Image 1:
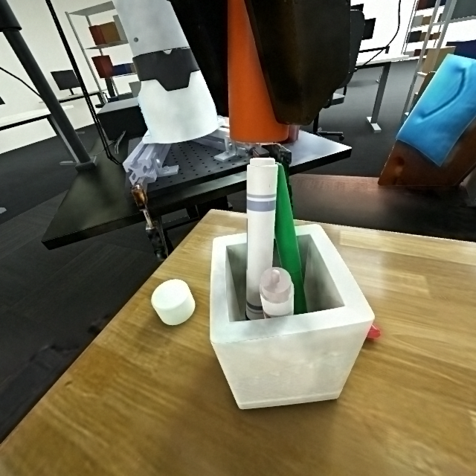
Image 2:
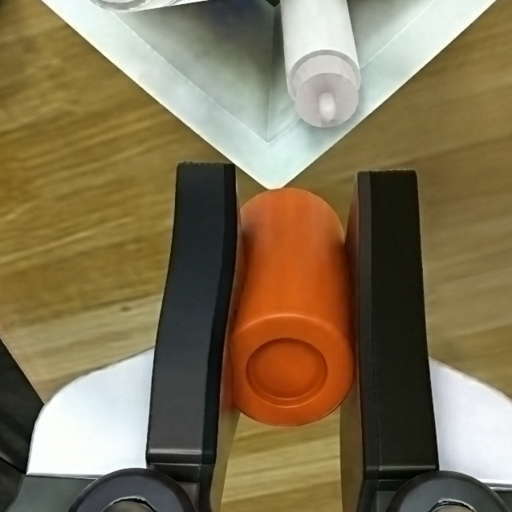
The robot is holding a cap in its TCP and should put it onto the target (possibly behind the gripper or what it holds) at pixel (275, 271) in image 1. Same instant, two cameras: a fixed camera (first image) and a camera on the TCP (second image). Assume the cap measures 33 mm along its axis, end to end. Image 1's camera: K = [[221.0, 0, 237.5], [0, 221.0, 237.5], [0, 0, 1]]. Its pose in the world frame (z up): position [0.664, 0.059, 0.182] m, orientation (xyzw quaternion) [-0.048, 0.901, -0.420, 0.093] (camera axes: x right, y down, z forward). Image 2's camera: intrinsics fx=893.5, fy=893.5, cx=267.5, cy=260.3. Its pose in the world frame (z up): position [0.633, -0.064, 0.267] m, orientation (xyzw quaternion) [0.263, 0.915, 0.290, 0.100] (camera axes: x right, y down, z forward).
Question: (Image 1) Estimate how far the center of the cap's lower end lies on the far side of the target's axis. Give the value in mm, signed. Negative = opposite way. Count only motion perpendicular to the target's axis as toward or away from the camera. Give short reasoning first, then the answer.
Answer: Image 1: leading end at (258, 137), target at (275, 271)
Image 2: leading end at (286, 240), target at (328, 115)
Let g be the gap along the axis, d the offset away from image 1's camera, and s the offset to the right in image 1
s ≈ -3.2 mm
In image 1 it looks 36.3 mm out along the axis: 0.66 g + 0.75 d + 0.02 s = 36.3
In image 2 it looks 16.7 mm out along the axis: 0.45 g - 0.75 d - 0.48 s = 16.7
Solving: g = 46.4 mm, d = 7.6 mm
Final answer: 7.6

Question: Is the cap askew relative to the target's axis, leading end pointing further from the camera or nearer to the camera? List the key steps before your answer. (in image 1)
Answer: Leading end at (258, 137)
10 mm back along its center line: (259, 94)
If it were straight, that would be at (255, 95)
The difference has a component of 0.7 px further from the camera
At about 0.58 px/mm, that's 0.7 / 0.58 = 1.2 mm
Its tail end leans asin(1.2 / 10) = 7° that way, so its leading end points nearer to the camera
Final answer: nearer

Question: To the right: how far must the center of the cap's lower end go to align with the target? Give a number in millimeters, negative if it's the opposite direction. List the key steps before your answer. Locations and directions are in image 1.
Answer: Leading end at (258, 137), target at (275, 271)
Gap along the axis ≈ 46.5 mm
Pushed straight on, it lands at (266, 257)
Its miss has a component of 8.1 px to the left
Scale that way ≈ 2.57 px/mm
Offset = 8.1 / 2.57 = 3.2 mm
Final answer: 3.2

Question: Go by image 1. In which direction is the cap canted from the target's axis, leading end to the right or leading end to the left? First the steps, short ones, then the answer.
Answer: Leading end at (258, 137)
10 mm back along its center line: (259, 94)
If it were straight, that would be at (255, 95)
The difference has a component of 4.3 px to the right
At about 4.07 px/mm, that's 4.3 / 4.07 = 1.1 mm
Its tail end leans asin(1.1 / 10) = 6° that way, so its leading end points to the left
Final answer: left
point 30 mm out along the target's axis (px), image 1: (272, 202)
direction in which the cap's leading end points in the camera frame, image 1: [0.01, 0.84, 0.55]
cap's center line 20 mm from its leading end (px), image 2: (286, 312)
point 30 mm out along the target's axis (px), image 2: (332, 202)
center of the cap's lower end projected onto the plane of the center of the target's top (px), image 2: (289, 95)
